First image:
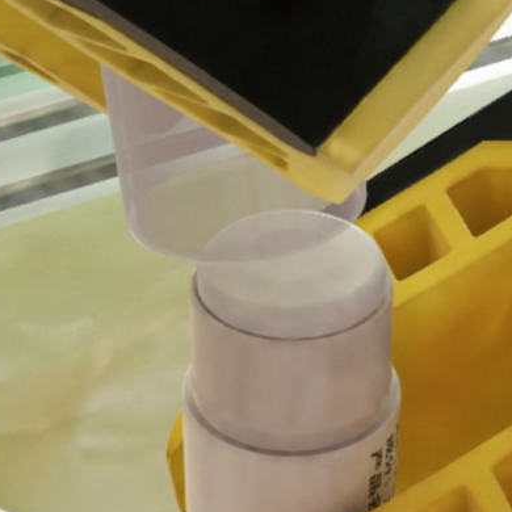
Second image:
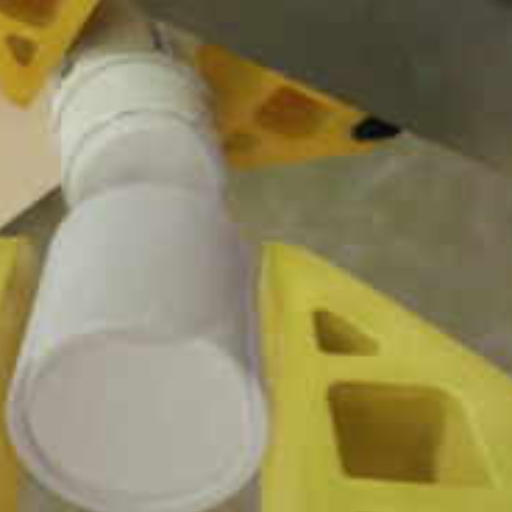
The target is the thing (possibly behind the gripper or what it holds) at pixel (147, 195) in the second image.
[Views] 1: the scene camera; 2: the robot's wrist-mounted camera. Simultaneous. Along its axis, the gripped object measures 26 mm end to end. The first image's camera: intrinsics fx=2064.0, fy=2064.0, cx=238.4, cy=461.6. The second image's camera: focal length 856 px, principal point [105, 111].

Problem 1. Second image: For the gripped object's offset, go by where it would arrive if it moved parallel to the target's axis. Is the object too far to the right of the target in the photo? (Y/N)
N
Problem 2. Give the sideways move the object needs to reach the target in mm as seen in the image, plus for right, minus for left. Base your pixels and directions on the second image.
+1.2 mm
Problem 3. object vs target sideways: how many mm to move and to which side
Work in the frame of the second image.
1.2 mm, right
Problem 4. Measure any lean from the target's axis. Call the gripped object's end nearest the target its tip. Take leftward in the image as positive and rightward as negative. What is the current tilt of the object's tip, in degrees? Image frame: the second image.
-8°
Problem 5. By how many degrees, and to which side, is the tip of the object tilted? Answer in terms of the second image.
8° to the right
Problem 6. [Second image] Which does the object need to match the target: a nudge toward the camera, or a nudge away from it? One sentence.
It needs a nudge toward the camera.
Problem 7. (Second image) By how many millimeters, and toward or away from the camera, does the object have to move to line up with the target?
5.7 mm toward the camera.
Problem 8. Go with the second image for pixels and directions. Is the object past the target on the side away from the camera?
Yes
